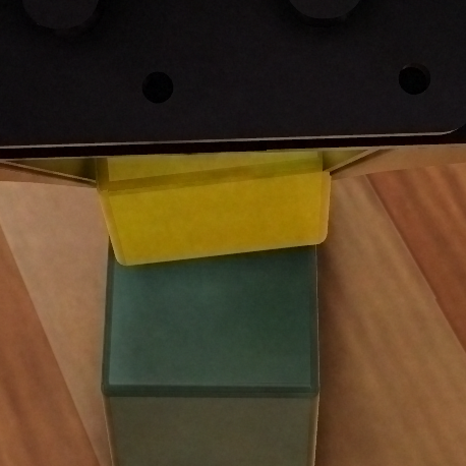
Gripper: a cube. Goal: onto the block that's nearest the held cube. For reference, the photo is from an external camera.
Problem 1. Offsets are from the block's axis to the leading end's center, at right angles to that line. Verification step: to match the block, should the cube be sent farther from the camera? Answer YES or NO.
YES

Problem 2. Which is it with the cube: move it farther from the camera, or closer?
Move it farther from the camera, 1.6 mm.

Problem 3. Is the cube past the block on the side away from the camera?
No

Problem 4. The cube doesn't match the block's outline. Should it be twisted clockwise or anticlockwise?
clockwise

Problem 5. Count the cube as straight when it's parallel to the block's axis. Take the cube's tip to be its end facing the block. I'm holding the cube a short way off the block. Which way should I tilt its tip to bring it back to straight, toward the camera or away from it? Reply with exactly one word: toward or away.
toward
